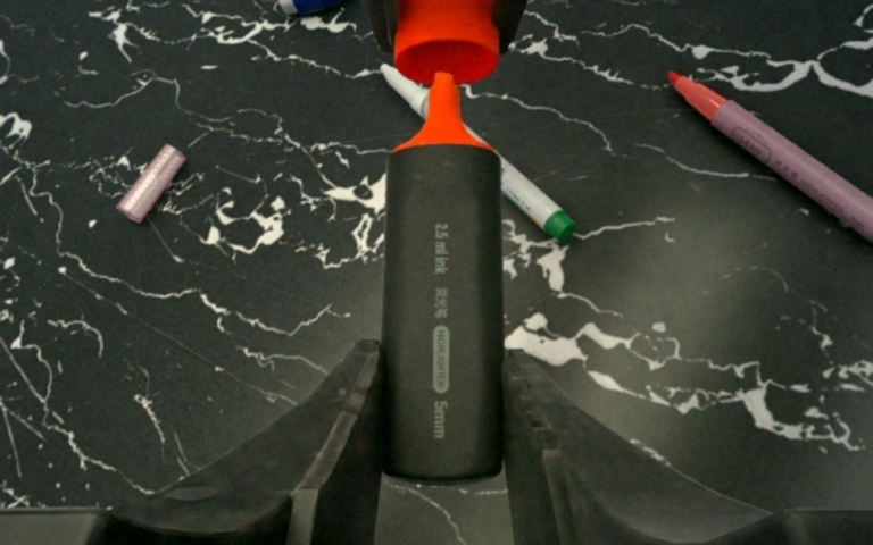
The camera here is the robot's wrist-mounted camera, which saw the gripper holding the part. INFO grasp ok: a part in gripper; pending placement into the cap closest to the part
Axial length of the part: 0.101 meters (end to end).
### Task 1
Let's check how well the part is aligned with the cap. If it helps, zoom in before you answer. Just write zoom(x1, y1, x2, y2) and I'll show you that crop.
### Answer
zoom(330, 0, 500, 170)
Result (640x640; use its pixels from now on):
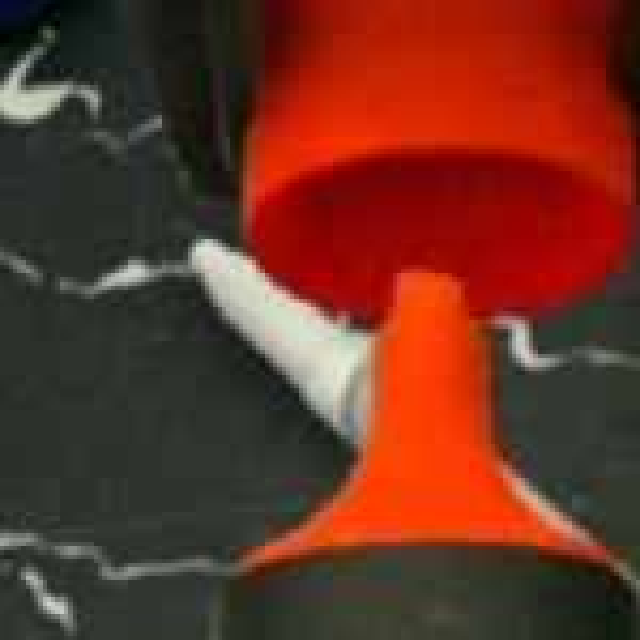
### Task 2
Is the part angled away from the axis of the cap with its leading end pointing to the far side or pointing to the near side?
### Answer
near side
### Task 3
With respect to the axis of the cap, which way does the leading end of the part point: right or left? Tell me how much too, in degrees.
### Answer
left, 1°
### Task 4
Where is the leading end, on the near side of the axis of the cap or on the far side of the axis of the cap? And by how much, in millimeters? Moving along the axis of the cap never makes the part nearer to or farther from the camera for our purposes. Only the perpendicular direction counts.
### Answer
0 mm
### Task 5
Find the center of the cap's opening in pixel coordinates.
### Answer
(437, 237)
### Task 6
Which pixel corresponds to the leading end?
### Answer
(428, 269)
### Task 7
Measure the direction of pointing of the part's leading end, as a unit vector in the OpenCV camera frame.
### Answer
[0.01, -0.92, 0.39]
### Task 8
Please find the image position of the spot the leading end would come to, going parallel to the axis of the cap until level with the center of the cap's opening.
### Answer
(429, 238)
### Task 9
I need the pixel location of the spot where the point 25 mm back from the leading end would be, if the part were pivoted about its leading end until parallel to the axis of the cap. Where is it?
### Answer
(419, 563)
